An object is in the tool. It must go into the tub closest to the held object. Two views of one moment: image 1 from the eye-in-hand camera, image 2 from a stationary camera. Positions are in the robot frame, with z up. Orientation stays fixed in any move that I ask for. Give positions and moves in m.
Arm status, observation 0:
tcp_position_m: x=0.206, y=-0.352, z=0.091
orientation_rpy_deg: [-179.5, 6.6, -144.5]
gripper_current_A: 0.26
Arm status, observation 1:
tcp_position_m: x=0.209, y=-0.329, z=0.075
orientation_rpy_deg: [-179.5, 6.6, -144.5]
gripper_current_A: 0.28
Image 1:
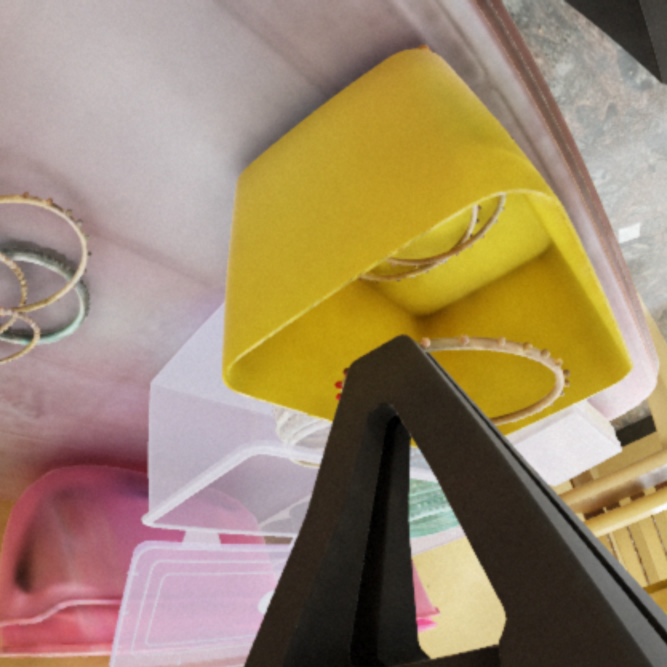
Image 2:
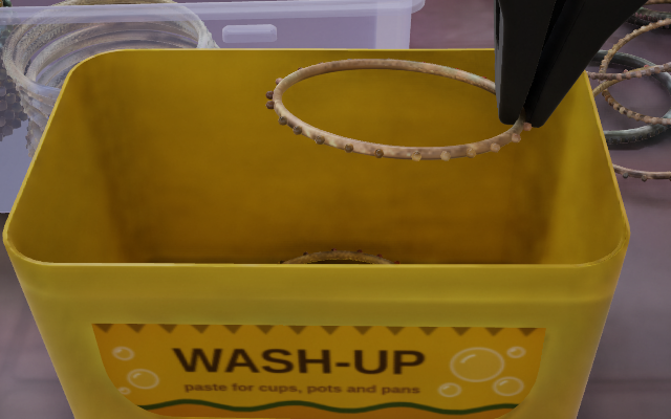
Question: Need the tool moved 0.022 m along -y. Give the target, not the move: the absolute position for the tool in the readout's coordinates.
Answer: x=0.209, y=-0.351, z=0.075
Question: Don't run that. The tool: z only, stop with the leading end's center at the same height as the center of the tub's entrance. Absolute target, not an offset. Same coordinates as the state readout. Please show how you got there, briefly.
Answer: Now at x=0.209, y=-0.329, z=0.075
Move by x=0.000, y=0.000, z=-0.008
x: 0.209 + 0.000 = 0.209
y: -0.329 + 0.000 = -0.329
z: 0.075 - 0.008 = 0.067
=> x=0.209, y=-0.329, z=0.067
